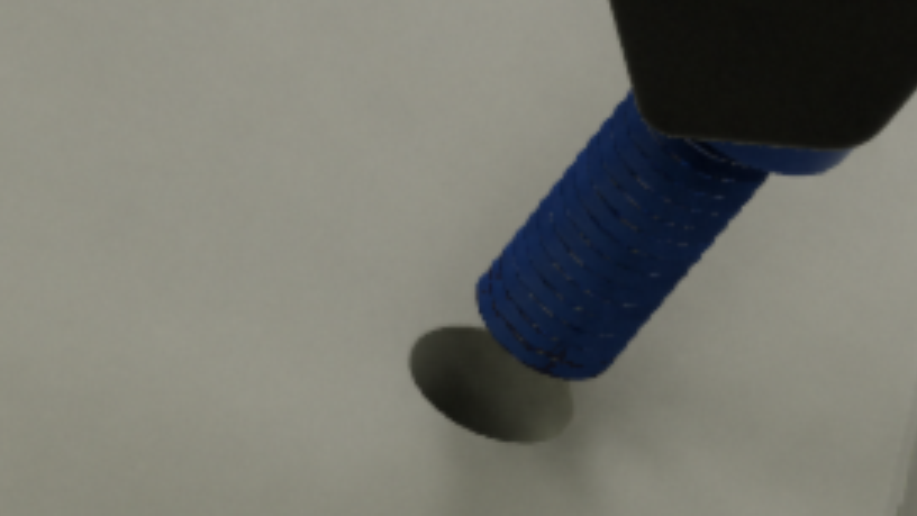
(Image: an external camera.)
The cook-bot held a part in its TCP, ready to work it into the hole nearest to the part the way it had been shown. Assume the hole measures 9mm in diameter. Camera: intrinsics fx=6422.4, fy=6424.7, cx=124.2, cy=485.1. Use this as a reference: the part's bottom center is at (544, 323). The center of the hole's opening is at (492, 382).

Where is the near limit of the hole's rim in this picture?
(471, 428)

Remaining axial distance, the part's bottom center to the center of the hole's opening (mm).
4 mm

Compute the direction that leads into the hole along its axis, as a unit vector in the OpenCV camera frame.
[-0.31, 0.73, 0.61]

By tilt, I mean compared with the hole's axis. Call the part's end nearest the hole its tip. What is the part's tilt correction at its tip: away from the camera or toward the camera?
The tip needs 4.4° toward the camera.

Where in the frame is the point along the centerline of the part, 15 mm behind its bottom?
(692, 142)

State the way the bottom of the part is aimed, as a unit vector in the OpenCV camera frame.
[-0.46, 0.59, 0.66]

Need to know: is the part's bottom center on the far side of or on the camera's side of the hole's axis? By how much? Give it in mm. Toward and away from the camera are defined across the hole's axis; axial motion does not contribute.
Far side, 1 mm

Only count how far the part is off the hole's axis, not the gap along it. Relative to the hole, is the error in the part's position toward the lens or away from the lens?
Away from the lens

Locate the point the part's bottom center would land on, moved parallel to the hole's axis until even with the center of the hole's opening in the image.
(518, 377)
